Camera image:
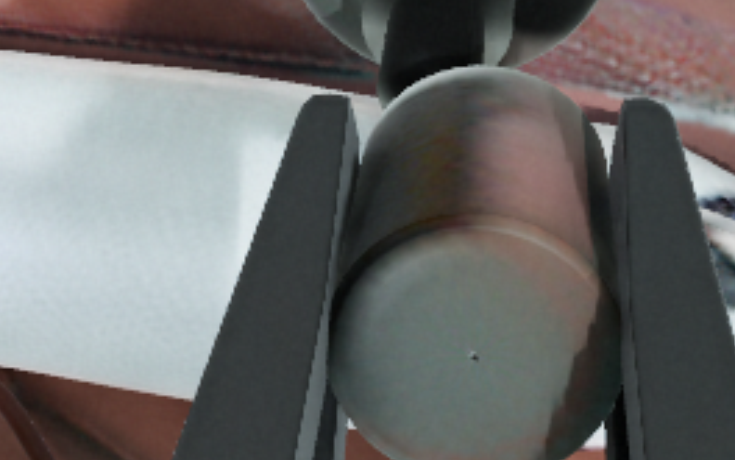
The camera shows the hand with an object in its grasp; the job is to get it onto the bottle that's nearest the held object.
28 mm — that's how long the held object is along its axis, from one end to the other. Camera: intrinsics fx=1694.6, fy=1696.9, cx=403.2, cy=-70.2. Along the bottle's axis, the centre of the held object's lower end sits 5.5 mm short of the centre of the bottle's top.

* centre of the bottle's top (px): (428, 90)
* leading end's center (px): (484, 178)
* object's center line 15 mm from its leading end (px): (479, 263)
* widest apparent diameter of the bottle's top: 105 px
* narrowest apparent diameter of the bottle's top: 89 px
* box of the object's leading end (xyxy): [361, 62, 608, 288]
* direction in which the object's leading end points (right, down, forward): [0.07, -0.29, 0.95]
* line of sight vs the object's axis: 25 degrees
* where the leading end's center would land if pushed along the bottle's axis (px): (486, 142)

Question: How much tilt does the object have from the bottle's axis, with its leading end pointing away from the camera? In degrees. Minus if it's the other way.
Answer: 9

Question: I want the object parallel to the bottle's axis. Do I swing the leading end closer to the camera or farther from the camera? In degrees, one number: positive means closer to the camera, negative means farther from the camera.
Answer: 9

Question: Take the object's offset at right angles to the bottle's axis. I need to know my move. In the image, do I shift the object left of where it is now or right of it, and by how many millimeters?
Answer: Left of it, 5.3 mm

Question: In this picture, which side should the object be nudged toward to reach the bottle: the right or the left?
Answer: It should be nudged toward the left.

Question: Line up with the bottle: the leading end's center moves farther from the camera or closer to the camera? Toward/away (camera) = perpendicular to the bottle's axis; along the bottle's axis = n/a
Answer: closer

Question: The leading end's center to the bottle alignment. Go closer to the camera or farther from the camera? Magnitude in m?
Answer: 0.0047 m closer
